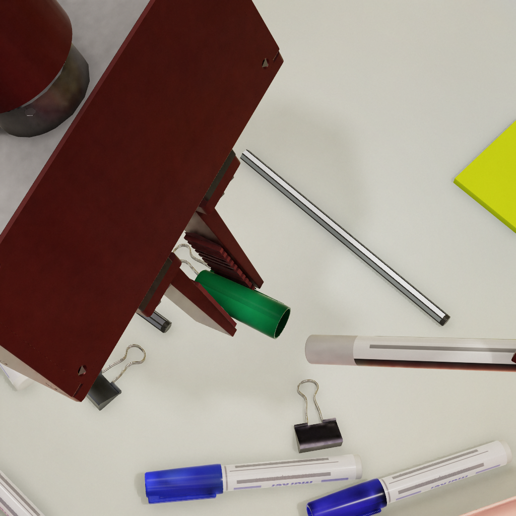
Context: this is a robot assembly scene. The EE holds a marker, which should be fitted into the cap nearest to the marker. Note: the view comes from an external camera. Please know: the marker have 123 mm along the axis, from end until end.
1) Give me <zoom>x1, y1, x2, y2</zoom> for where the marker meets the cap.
<zoom>250, 270, 440, 460</zoom>
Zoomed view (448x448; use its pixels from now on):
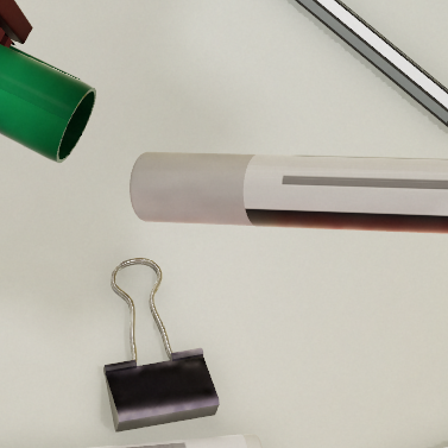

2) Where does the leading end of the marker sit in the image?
(143, 186)

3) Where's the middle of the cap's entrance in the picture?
(76, 125)

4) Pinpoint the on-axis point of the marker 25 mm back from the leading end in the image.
(263, 190)

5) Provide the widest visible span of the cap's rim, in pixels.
75 px

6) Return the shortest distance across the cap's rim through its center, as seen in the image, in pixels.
16 px

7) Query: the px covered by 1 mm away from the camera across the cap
1.1

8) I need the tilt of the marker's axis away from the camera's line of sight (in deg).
63 degrees

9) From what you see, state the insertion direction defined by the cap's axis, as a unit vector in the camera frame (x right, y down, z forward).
[-0.87, -0.41, 0.26]

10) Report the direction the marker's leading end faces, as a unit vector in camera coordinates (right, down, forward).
[-0.87, 0.01, 0.49]

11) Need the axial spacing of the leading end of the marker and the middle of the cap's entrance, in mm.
15.8 mm

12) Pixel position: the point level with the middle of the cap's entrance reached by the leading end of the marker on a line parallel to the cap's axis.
(70, 151)

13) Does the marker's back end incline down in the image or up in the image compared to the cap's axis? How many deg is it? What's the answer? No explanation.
up, 22 degrees

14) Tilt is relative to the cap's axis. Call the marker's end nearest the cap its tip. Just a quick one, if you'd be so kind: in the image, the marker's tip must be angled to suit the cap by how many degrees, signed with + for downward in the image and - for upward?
-22°

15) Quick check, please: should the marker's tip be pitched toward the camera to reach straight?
Yes

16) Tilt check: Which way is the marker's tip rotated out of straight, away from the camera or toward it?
The tip is rotated 18° away from the camera.

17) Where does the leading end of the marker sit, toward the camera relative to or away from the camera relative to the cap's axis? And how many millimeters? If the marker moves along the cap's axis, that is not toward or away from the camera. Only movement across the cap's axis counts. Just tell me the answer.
away, 5.1 mm

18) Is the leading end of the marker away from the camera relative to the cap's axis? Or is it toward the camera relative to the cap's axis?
away
